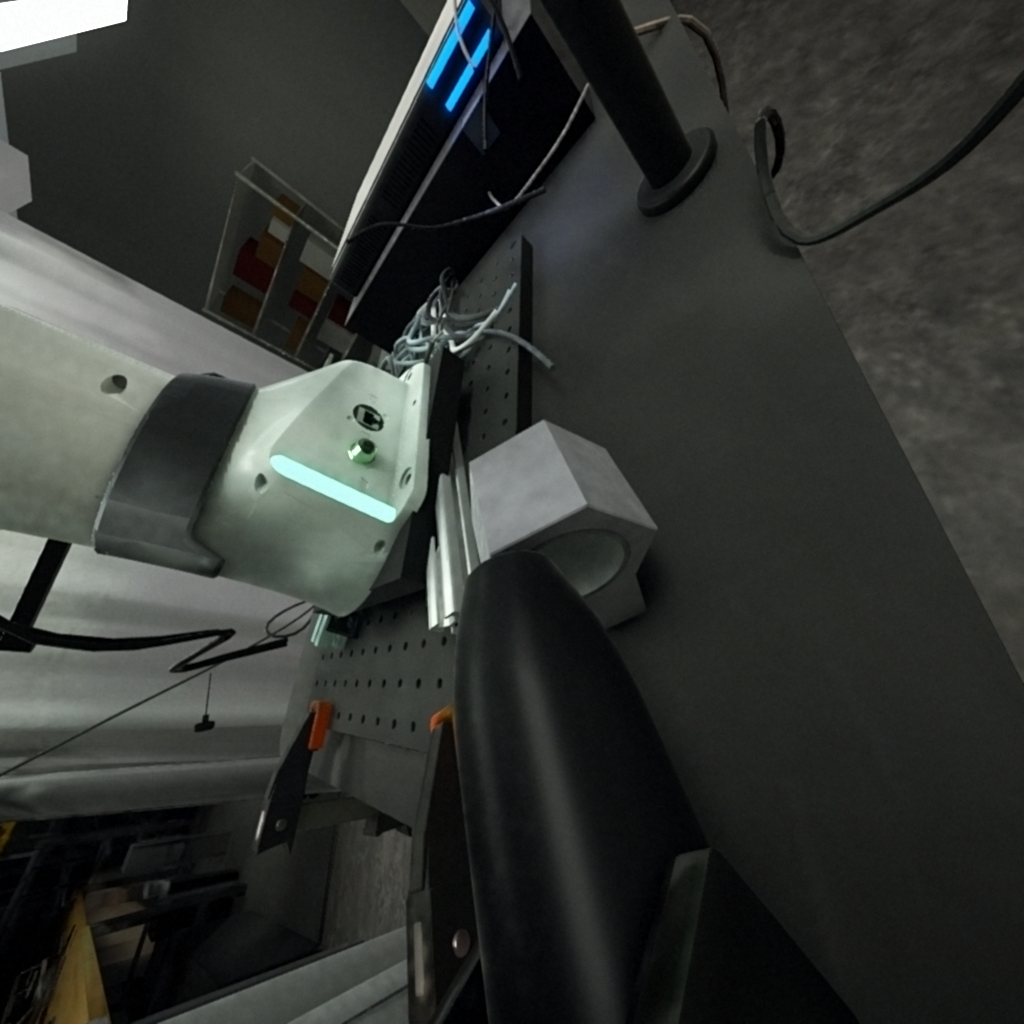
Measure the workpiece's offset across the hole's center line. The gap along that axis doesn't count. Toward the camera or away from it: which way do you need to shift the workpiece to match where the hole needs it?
Away
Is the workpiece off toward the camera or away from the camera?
toward the camera
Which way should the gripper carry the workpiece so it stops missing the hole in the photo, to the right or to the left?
It should carry it to the right.
